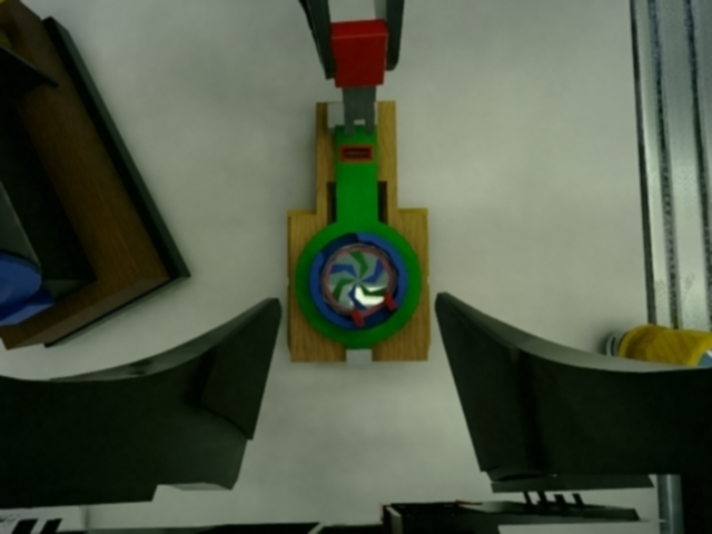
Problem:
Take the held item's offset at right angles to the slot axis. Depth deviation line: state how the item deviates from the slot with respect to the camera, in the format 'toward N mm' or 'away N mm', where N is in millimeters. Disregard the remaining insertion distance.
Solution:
toward 4.5 mm
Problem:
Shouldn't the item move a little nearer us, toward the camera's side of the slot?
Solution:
No
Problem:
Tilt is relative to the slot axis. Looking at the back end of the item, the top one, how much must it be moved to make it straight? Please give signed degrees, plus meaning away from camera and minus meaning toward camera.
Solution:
-17°
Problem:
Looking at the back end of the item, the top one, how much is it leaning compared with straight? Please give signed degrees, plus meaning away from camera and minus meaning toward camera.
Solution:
+17°
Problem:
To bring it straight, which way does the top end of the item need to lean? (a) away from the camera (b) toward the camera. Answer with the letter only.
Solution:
b
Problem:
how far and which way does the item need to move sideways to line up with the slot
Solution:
2.1 mm left
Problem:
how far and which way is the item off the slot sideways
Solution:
2.1 mm right
